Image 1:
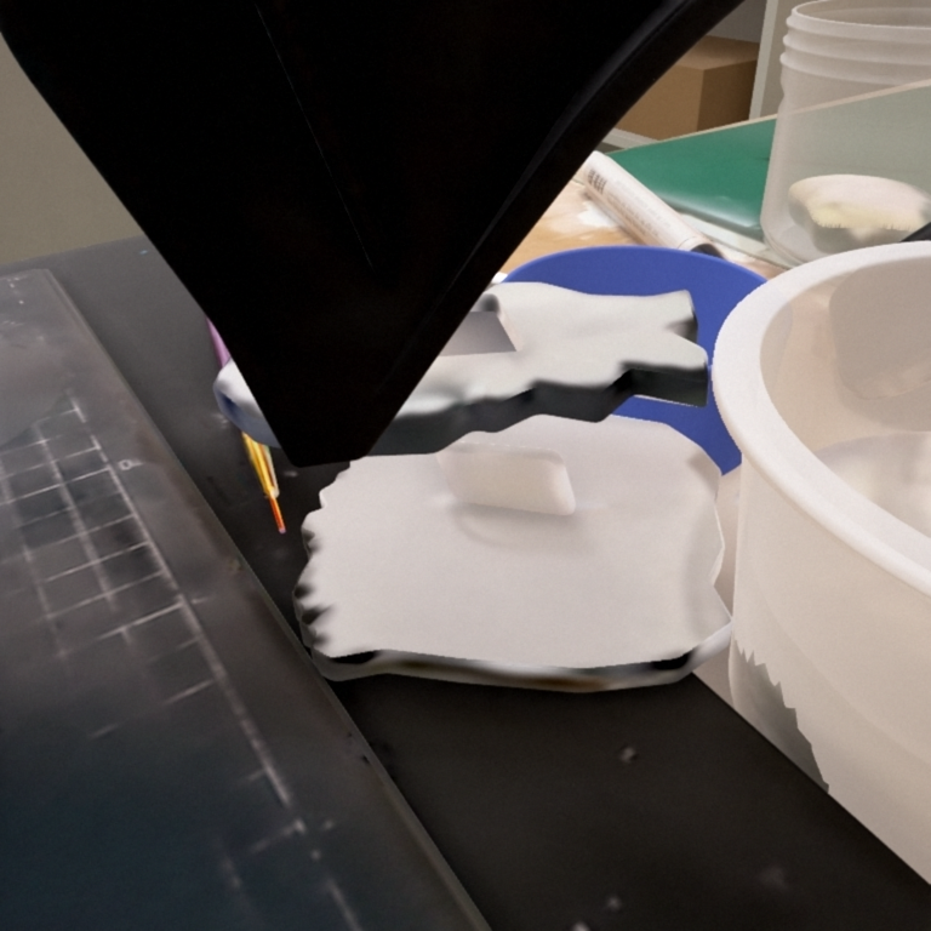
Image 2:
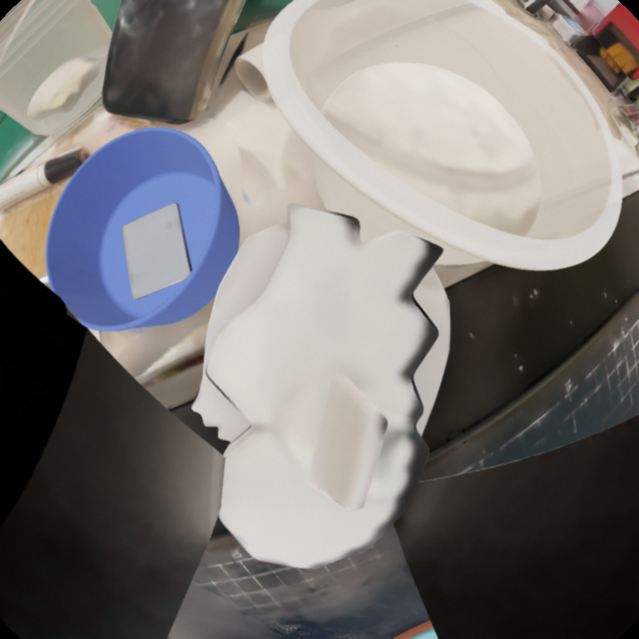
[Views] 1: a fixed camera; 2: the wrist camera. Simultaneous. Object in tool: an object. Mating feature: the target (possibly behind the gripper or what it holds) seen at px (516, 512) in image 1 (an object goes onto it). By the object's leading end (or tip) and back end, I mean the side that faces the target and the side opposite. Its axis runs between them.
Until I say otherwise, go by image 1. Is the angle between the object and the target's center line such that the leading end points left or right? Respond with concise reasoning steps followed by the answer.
Leading end at (461, 372)
10 mm back along its center line: (454, 320)
If it were straight, that would be at (459, 319)
The difference has a component of 5.2 px left
At about 5.98 px/mm, that's 5.2 / 5.98 = 0.9 mm
Its back end leans asin(0.9 / 10) = 5° that way, so its leading end points right
Answer: Right

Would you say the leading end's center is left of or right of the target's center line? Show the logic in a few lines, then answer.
Leading end at (461, 372), target at (516, 512)
Gap along the axis ≈ 30.5 mm
Pushed straight on, it lands at (467, 510)
Its miss has a component of 49.7 px left
Scale that way ≈ 5.16 px/mm
Offset = 49.7 / 5.16 = 9.6 mm
Answer: Left

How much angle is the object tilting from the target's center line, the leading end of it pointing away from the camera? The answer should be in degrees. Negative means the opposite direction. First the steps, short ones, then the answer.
If it were straight, the object would be seen about 61° from end-on
It's seen about 60° from end-on
Its back end leans 61 - 60 = 1° towards the camera, so its leading end points away from the camera
Answer: 1

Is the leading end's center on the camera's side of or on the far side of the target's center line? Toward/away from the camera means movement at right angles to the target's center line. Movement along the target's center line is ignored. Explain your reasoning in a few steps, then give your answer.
Leading end at (461, 372), target at (516, 512)
Gap along the axis ≈ 30.5 mm
Pushed straight on, it lands at (467, 510)
Its miss has a component of 3.1 px away from the camera
Scale that way ≈ 3.19 px/mm
Offset = 3.1 / 3.19 = 1.0 mm
Answer: Far side

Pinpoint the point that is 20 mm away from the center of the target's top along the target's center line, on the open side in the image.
(517, 425)

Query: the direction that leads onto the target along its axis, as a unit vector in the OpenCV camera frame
[0.03, 0.82, 0.57]

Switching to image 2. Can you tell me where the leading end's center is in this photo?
(322, 419)

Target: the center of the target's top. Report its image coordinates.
(327, 359)

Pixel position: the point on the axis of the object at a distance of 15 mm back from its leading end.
(326, 453)

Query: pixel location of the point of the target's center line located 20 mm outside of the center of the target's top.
(331, 368)

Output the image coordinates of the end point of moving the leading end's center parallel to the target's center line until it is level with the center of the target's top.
(319, 390)

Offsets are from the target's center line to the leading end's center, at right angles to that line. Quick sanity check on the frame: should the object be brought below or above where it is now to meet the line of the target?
Above

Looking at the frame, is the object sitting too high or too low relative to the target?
Too low
